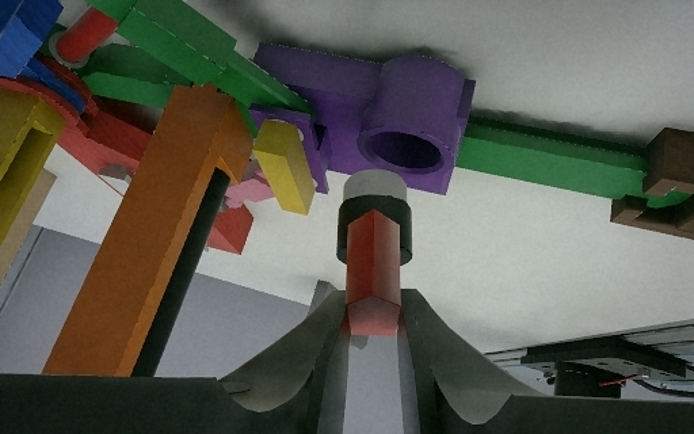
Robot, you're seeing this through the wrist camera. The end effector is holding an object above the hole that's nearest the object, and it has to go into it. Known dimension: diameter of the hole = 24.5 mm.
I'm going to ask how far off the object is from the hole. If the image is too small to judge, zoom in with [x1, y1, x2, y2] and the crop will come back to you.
[230, 70, 530, 370]
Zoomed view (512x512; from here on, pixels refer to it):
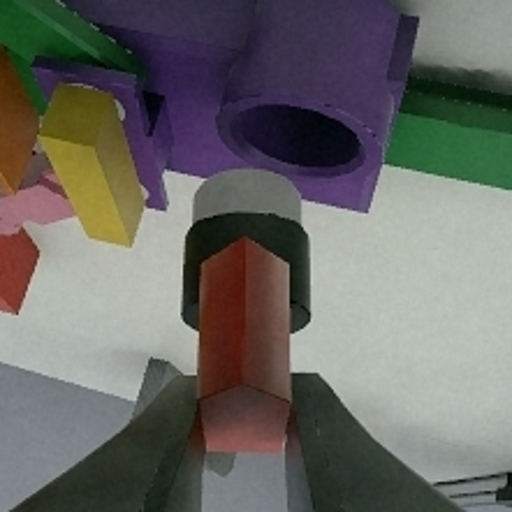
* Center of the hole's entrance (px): [297, 143]
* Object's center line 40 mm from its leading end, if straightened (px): [192, 388]
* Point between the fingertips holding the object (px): [244, 352]
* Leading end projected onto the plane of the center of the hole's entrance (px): [262, 136]
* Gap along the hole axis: 12.7 mm
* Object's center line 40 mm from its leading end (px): [244, 391]
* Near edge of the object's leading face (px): [252, 165]
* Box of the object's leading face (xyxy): [195, 165, 299, 216]
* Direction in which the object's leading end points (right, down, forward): [0.04, -0.91, 0.42]
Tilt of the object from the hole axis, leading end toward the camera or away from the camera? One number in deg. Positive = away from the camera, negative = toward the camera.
5
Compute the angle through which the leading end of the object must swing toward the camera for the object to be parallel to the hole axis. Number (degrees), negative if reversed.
5
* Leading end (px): [247, 192]
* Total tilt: 14°
